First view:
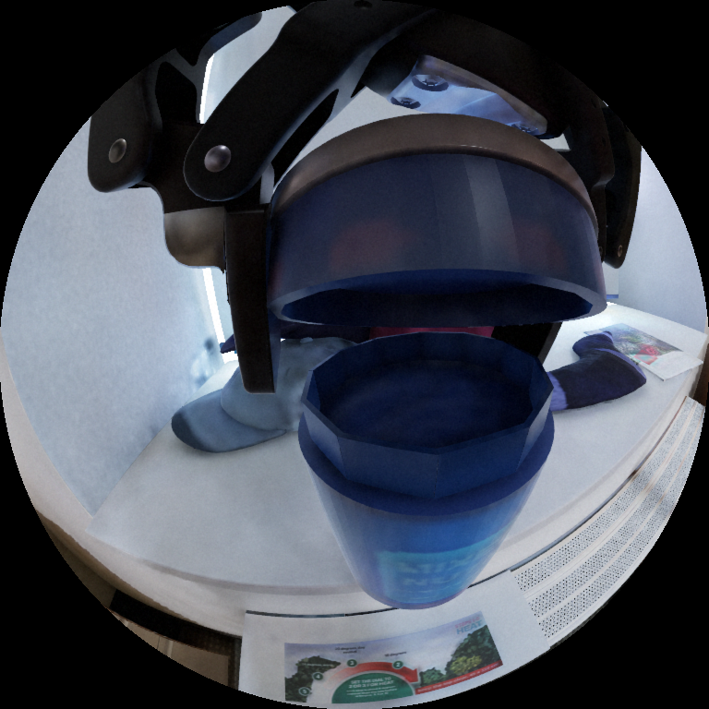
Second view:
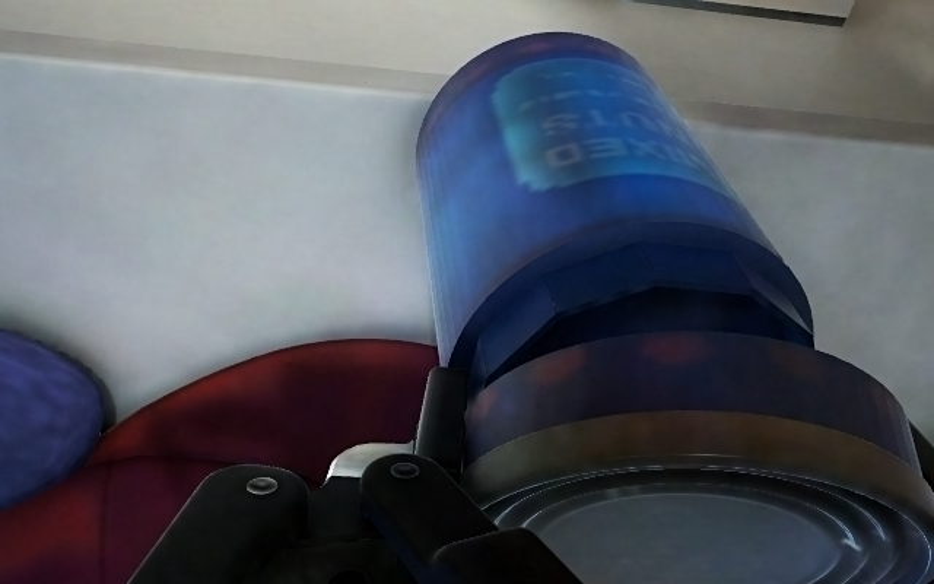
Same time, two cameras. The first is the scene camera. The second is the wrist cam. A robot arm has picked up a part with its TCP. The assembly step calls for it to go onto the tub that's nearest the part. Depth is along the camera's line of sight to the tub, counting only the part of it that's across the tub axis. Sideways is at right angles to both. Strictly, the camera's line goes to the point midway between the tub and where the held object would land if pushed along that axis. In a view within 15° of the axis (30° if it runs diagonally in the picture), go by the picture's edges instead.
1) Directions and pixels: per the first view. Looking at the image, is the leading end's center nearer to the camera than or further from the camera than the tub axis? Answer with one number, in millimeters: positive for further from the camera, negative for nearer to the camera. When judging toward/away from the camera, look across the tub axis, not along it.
-4.6

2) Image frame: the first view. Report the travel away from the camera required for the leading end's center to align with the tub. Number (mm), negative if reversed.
4.6

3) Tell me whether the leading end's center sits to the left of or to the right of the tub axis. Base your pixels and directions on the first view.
Right

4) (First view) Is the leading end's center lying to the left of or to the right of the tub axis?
Right

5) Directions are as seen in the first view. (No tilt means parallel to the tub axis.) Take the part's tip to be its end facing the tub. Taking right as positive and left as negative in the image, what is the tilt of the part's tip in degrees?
-2°

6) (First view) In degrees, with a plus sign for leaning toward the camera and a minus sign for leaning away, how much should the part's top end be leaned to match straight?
+18°

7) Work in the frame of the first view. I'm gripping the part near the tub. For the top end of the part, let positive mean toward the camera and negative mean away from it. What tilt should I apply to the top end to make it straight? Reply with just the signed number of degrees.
18

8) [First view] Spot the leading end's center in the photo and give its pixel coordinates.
[436, 316]

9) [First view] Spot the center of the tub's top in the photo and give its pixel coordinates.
[427, 364]

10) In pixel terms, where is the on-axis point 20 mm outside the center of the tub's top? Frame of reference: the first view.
[422, 288]

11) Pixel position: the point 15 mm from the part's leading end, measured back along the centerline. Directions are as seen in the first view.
[433, 254]

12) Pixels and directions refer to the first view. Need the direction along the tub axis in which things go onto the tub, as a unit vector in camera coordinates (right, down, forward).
[0.14, 0.93, 0.33]

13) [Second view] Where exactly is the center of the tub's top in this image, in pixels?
[645, 424]

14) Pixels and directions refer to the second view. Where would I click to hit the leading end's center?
[671, 459]

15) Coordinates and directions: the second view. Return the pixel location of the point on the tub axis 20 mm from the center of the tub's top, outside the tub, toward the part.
[678, 510]

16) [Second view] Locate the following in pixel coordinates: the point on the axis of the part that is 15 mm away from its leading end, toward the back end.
[677, 545]

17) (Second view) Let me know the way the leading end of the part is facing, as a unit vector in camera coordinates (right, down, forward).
[0.09, -0.78, 0.62]

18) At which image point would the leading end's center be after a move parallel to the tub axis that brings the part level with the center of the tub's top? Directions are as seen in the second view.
[649, 403]

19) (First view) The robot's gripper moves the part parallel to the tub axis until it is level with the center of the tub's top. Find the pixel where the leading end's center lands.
[438, 371]

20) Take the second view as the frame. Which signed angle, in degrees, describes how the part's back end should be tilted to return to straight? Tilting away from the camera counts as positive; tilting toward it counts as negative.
-10°
